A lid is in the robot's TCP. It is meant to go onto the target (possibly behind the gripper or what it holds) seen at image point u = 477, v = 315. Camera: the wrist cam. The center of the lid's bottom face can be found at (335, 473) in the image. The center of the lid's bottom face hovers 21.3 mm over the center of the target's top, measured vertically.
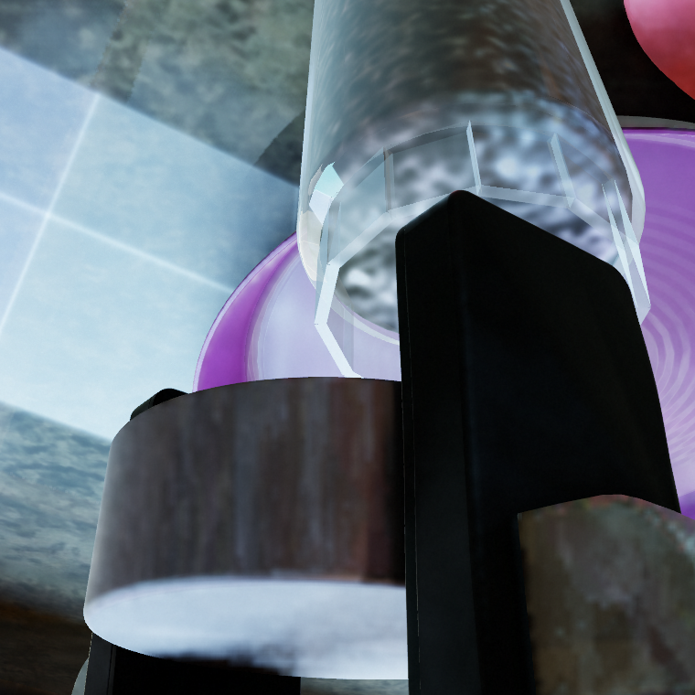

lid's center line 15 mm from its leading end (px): (333, 643)
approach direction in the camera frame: [0.06, -0.67, 0.74]
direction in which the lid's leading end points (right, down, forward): [0.04, -0.83, 0.55]
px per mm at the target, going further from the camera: 6.2
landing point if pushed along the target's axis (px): (338, 313)

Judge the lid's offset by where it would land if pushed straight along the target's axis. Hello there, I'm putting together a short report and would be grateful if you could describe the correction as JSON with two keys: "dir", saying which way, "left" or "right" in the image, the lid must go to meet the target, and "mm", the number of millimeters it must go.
{"dir": "right", "mm": 15.5}

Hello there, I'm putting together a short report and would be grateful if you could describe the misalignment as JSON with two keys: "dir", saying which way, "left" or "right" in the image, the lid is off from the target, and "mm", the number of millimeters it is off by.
{"dir": "left", "mm": 15.5}

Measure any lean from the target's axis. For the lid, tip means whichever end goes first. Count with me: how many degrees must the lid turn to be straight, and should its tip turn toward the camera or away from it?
14 degrees, away from the camera.

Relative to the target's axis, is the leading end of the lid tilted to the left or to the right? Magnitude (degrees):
right, 1 degree

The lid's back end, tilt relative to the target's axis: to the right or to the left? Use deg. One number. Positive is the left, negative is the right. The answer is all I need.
+1
